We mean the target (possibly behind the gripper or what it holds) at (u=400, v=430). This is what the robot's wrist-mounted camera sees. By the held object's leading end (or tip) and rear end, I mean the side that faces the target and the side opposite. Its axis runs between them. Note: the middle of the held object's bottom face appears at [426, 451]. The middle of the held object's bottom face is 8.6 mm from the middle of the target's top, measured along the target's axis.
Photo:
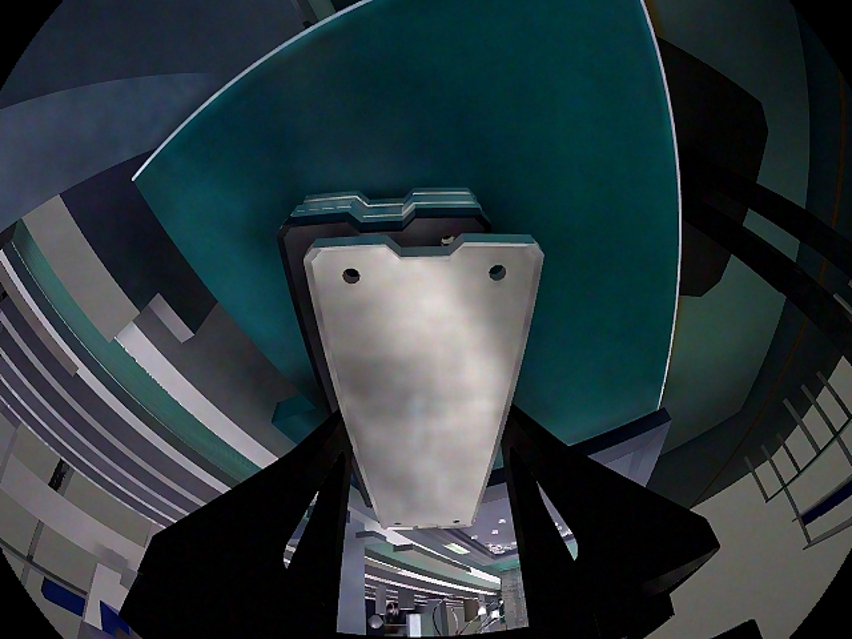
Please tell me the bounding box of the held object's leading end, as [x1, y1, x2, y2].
[305, 235, 540, 523]
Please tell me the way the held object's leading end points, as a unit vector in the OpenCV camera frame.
[-0.04, -0.59, 0.81]
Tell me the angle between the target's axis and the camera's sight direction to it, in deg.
56
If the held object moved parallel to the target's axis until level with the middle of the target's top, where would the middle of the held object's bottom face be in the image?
[425, 432]
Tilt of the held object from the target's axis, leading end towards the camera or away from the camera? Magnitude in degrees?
1 degree away
